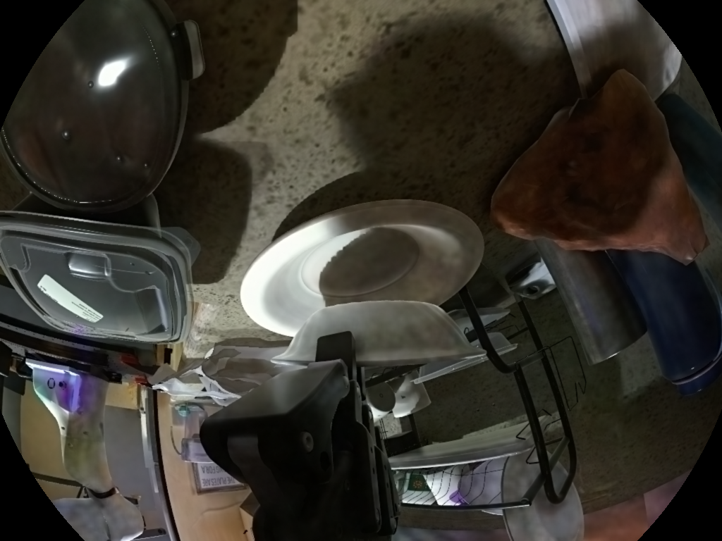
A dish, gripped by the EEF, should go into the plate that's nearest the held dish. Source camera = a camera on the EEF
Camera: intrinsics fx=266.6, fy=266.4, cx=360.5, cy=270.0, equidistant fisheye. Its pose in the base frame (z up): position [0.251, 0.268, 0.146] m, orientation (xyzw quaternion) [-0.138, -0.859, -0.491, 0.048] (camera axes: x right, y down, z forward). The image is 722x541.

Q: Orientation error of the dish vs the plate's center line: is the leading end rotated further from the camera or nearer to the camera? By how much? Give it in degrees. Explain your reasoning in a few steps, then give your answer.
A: If it were straight, the dish would be seen about 69° from end-on
It's seen about 81° from end-on
Its back end leans 81 - 69 = 12° further from the camera, so its leading end points nearer to the camera
Final answer: nearer, 12°
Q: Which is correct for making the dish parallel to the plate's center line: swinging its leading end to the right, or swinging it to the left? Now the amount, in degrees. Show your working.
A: Leading end at [377, 311]
30 mm back along its center line: [378, 345]
If it were straight, that would be at [385, 343]
The difference has a component of 7.7 px to the left
At about 1.17 px/mm, that's 7.7 / 1.17 = 6.6 mm
Its back end leans asin(6.6 / 30) = 13° that way, so its leading end points to the right
Final answer: left, 13°
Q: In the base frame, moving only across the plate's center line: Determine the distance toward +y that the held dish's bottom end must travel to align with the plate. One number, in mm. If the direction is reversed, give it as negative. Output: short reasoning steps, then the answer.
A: Move to the right ≈ -3.5 mm, along [-1.00, 0.05, 0.00]
Move further from the camera ≈ 2.9 mm, along [0.05, 1.00, 0.00]
y: -3.5 × 0.05 + 2.9 × 1.0 = 2.7 mm
Final answer: 2.7
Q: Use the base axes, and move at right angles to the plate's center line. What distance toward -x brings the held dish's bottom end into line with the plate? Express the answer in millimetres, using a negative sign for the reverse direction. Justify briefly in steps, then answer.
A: Move to the right ≈ -3.5 mm, along [-1.00, 0.05, 0.00]
Move further from the camera ≈ 2.9 mm, along [0.05, 1.00, 0.00]
x: -3.5 × -1.0 + 2.9 × 0.05 = 3.6 mm
Final answer: -3.6
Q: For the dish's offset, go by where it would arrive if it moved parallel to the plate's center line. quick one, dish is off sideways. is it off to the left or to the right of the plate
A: to the right
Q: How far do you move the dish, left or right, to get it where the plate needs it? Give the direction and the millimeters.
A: 3.5 mm left
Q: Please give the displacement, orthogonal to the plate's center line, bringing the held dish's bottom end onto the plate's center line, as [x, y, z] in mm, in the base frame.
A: [3.6, 2.7, 0.0]
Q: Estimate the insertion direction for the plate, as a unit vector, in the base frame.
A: [0.00, 0.00, -1.00]
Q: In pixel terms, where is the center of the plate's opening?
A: [369, 298]
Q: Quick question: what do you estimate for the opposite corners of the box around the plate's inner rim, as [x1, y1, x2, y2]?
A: [257, 224, 471, 337]
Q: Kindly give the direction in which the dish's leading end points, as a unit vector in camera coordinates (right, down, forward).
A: [-0.02, -0.95, 0.31]
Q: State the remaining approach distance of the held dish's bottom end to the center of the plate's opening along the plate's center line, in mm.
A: 16.1 mm
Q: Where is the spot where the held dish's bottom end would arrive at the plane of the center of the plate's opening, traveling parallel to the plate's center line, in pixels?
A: [372, 295]
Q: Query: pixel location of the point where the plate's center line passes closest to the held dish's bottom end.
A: [373, 313]
